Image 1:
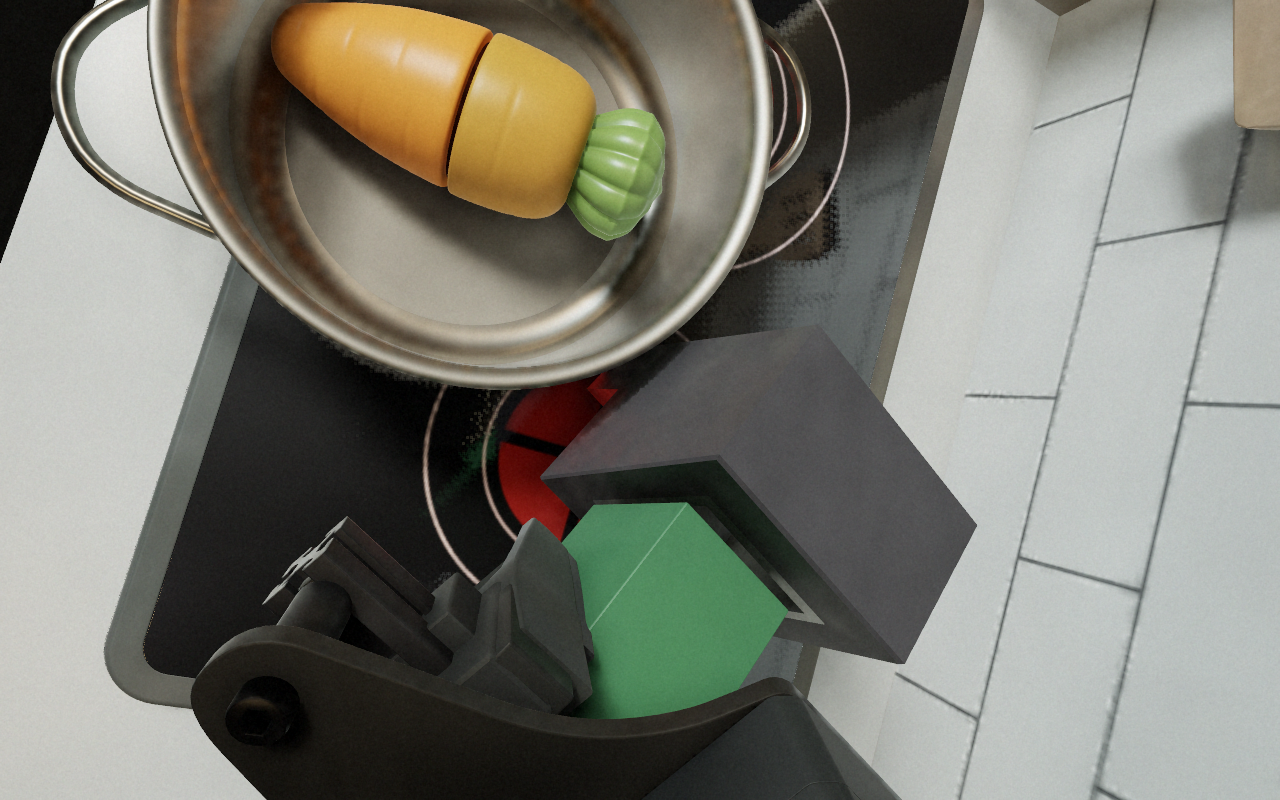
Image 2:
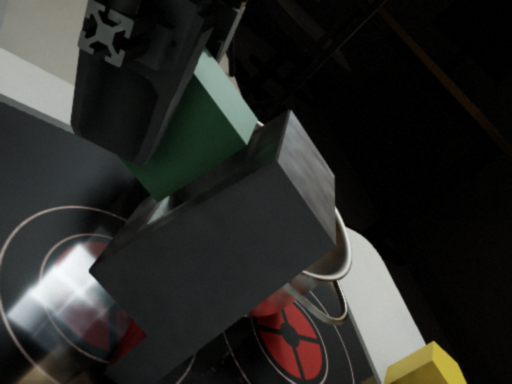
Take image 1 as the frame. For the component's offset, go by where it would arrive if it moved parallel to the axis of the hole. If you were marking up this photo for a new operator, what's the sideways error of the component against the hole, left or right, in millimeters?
Left, 2.5 mm

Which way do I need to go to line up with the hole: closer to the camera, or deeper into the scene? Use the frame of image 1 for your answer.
Deeper into the scene.
